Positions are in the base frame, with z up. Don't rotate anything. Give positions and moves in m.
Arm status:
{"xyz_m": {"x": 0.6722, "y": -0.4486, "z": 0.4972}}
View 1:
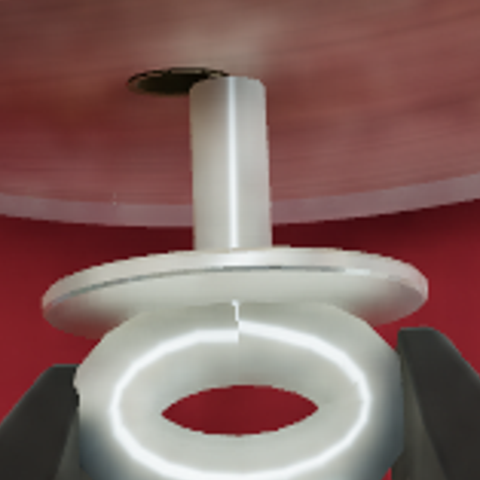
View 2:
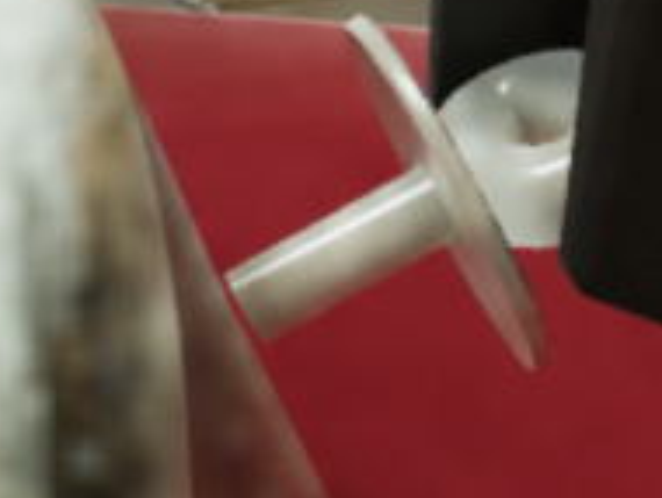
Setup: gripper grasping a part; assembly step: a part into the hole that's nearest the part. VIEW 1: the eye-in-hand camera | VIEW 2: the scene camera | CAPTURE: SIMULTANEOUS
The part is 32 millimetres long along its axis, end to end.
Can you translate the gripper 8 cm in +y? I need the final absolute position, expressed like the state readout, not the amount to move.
{"x": 0.6722, "y": -0.3686, "z": 0.4972}
